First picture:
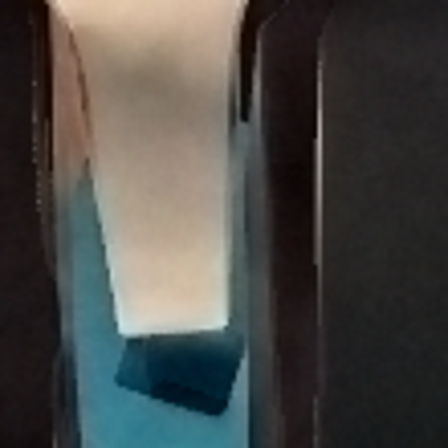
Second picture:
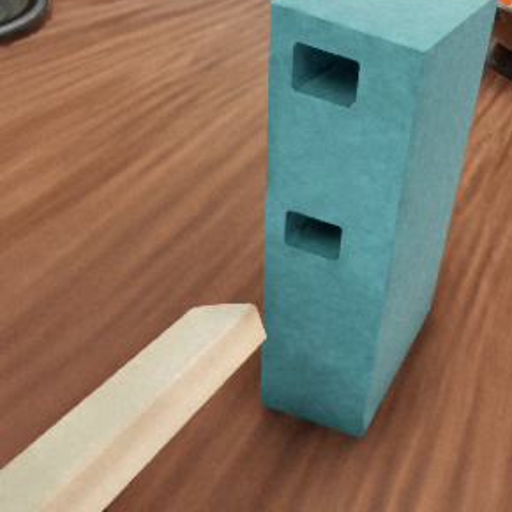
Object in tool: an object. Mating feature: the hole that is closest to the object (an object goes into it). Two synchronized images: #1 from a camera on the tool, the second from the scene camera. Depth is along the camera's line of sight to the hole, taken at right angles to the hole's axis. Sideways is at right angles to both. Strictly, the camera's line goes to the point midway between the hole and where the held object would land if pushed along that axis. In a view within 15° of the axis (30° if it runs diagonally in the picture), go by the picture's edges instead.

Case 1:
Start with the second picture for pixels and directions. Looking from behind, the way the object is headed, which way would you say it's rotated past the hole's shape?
Counterclockwise.
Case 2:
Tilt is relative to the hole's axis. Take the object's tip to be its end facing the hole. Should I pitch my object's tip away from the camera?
No.
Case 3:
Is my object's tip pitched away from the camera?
Yes.
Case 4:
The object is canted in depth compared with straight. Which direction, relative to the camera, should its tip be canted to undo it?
Toward the camera
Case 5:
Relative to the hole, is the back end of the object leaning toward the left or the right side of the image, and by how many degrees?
Toward the left side, 3 degrees
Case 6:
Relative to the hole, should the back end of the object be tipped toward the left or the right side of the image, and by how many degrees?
Toward the right side, 3 degrees
